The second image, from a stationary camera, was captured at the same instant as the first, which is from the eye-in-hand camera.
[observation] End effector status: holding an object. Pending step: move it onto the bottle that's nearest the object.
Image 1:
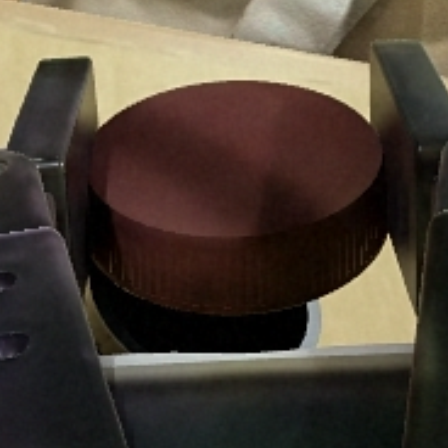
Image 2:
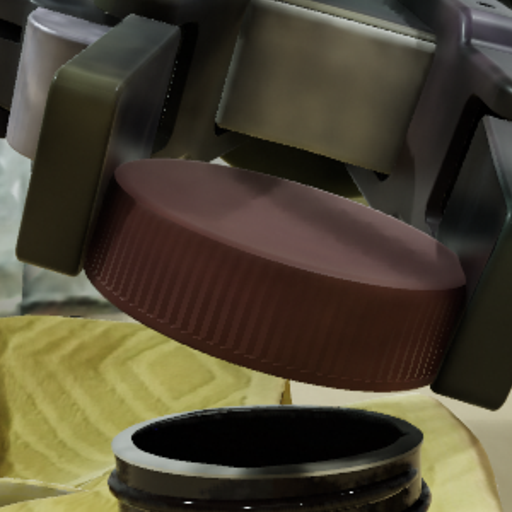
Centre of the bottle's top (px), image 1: [207, 286]
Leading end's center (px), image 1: [235, 216]
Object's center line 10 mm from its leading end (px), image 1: [232, 153]
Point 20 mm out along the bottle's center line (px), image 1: [250, 187]
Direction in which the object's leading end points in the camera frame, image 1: [0.05, 0.93, 0.37]
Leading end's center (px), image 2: [262, 306]
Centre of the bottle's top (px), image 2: [264, 433]
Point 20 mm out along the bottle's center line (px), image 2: [257, 257]
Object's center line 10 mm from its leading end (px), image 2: [289, 222]
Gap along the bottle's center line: 14.5 mm
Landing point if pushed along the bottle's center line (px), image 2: [267, 433]
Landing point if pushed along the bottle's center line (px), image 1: [205, 286]

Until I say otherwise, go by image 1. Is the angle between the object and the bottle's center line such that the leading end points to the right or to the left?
Right

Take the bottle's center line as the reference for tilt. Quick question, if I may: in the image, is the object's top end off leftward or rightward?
It is off 22° leftward.

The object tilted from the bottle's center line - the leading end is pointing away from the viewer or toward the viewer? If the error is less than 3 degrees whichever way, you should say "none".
Toward

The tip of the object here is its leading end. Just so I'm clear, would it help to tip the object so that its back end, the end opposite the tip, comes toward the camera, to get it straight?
Yes

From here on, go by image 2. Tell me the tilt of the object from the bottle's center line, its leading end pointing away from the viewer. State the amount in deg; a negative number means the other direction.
12

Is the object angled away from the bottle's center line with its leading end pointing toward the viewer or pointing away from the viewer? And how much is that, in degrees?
12 degrees away
